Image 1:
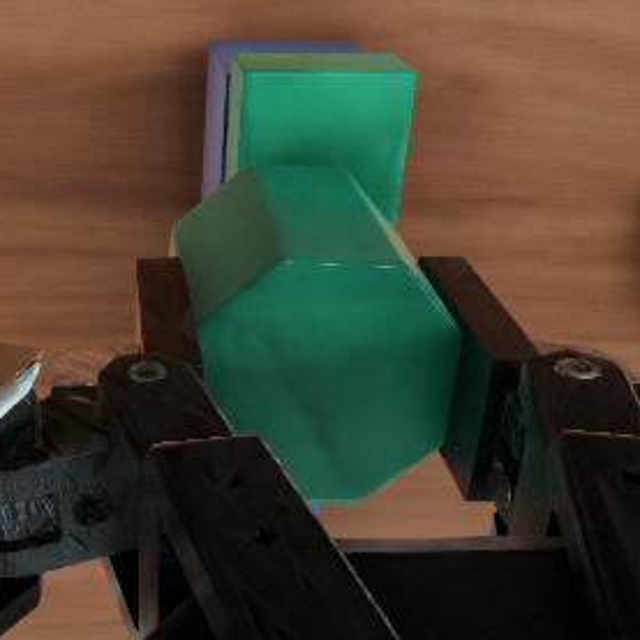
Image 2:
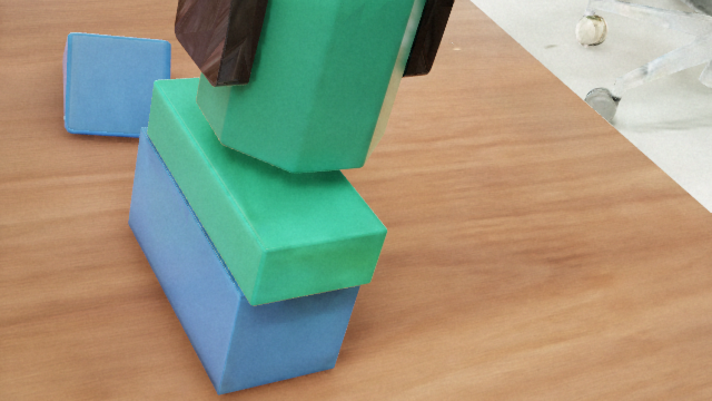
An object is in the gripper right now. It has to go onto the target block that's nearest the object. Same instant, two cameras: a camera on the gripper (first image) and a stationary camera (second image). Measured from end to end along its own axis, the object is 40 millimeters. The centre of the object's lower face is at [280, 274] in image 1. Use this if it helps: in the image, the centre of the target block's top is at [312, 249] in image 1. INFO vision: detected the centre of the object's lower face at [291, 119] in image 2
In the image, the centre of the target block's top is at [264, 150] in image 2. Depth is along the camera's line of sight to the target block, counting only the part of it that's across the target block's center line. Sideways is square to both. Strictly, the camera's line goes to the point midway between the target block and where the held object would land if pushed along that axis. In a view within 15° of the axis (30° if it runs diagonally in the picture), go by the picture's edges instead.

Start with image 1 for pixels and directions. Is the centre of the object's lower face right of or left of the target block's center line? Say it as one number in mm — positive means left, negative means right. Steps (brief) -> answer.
Leading end at [280, 274], target block at [312, 249]
Gap along the axis ≈ 5.4 mm
Pushed straight on, it lands at [275, 262]
Its miss has a component of 39.9 px left
Scale that way ≈ 5.89 px/mm
Offset = 39.9 / 5.89 = 6.8 mm
So: +6.8
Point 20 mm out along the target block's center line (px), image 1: [336, 296]
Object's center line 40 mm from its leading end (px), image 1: [322, 389]
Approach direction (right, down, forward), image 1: [-0.04, -0.49, 0.87]
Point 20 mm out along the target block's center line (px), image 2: [283, 68]
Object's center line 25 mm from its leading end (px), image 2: [317, 15]
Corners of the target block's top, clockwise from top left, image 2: [152, 78], [265, 71], [391, 230], [264, 251]
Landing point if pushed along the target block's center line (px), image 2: [286, 140]
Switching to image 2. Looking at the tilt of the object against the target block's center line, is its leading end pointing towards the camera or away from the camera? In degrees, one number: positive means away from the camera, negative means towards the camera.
-1
